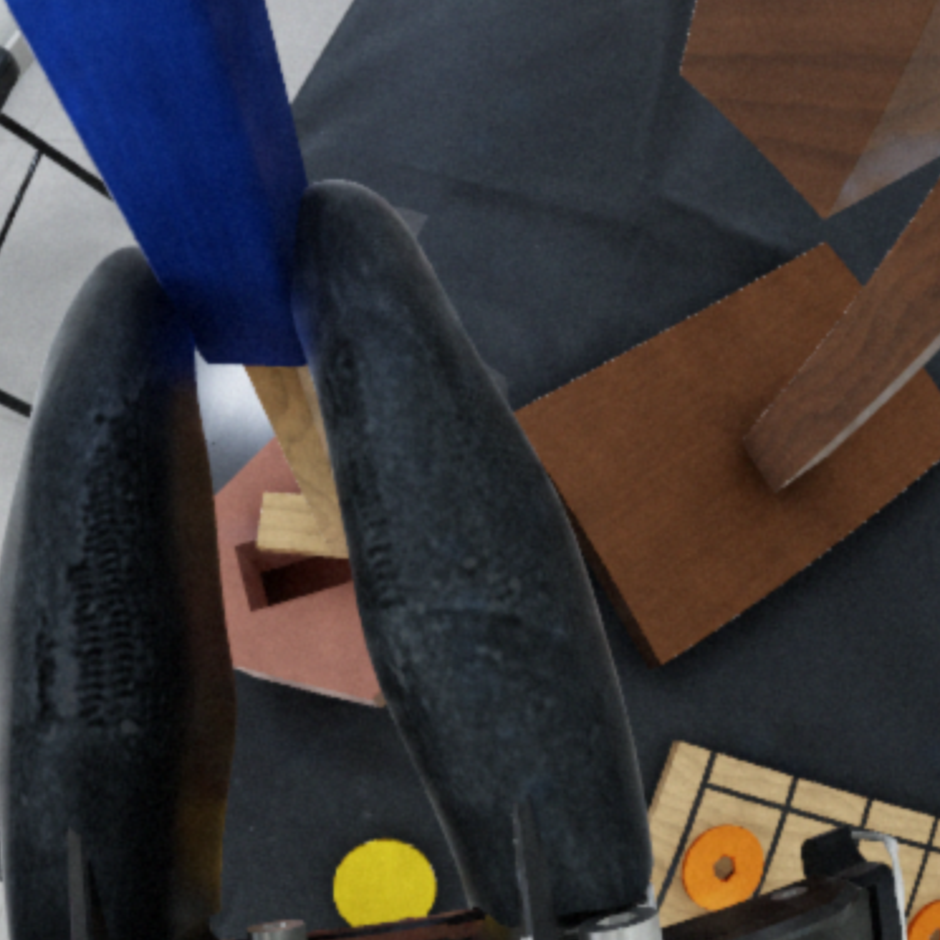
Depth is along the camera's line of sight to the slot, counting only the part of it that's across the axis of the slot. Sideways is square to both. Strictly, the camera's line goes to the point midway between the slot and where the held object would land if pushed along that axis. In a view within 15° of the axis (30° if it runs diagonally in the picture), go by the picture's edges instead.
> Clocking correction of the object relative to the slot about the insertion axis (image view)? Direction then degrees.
CCW 22 deg
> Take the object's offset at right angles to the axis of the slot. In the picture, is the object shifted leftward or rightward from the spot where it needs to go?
It's shifted rightward.
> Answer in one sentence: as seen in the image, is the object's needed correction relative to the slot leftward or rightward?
Its needed correction is leftward.
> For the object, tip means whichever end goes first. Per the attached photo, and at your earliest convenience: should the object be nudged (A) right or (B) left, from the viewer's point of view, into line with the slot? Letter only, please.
B
